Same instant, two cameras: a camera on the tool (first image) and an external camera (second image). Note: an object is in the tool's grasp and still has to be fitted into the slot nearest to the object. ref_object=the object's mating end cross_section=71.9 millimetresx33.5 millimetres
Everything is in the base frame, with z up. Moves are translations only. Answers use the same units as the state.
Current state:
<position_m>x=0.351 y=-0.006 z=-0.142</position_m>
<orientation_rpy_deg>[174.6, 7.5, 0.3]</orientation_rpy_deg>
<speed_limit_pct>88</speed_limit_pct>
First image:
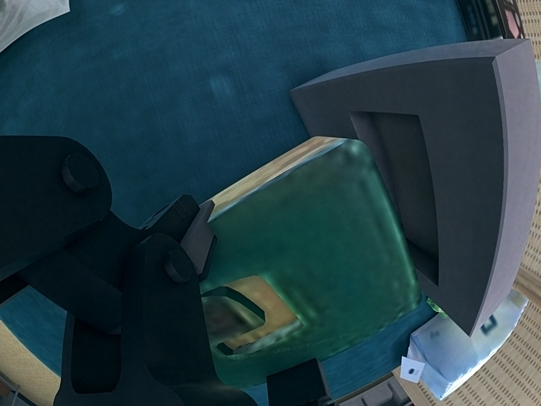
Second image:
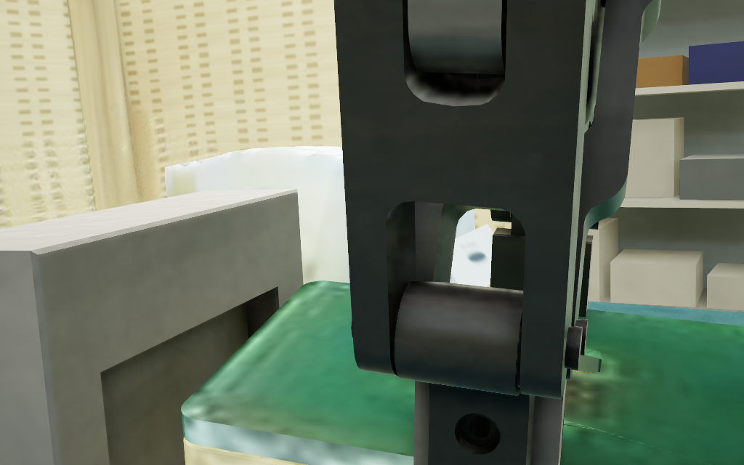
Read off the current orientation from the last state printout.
[174.6, 7.5, 0.3]
